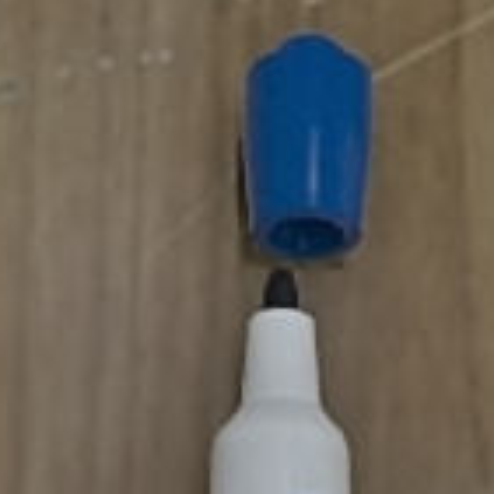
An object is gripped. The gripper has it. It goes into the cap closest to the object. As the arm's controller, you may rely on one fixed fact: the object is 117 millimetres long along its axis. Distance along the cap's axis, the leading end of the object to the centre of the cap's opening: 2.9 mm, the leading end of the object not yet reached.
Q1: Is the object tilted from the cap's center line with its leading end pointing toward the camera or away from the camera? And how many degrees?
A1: Away, 1.3°
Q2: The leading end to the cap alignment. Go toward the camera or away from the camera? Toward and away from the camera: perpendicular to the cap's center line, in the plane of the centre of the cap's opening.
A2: Toward
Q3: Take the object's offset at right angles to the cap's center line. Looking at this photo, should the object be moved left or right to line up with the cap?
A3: It should be moved right.
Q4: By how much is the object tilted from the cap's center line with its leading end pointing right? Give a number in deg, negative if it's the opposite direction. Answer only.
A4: -0.7
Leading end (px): (277, 264)
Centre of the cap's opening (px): (306, 237)
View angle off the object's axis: 63.6°
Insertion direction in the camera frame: [0.03, -0.97, 0.23]
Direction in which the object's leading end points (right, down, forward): [0.02, -0.97, 0.25]
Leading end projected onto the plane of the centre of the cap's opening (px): (278, 245)
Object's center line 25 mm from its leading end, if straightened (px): (273, 438)
